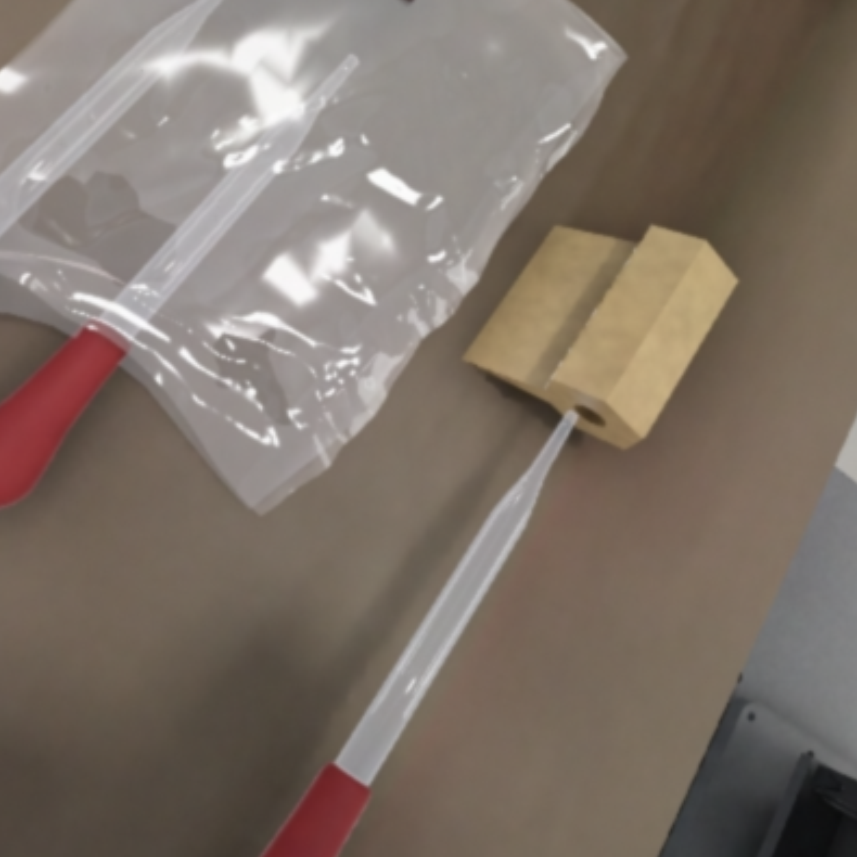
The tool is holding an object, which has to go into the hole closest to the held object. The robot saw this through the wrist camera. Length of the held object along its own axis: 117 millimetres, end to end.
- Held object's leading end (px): (572, 414)
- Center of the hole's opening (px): (589, 415)
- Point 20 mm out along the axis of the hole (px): (538, 497)
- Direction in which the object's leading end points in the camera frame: [0.52, -0.75, 0.40]
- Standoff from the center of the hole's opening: 1.0 mm
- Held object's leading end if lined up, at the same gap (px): (587, 419)
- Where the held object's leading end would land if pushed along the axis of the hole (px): (575, 410)
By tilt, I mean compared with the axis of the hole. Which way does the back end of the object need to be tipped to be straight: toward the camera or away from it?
The back end needs to be tipped away from the camera.
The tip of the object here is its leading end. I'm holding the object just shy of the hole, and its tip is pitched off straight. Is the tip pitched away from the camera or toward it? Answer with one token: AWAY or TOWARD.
AWAY
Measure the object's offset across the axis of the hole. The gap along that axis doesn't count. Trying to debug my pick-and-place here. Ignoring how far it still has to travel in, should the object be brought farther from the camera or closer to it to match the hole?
Closer
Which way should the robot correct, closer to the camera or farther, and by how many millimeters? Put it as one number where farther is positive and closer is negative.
-2.2 mm
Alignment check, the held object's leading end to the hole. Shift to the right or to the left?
Right
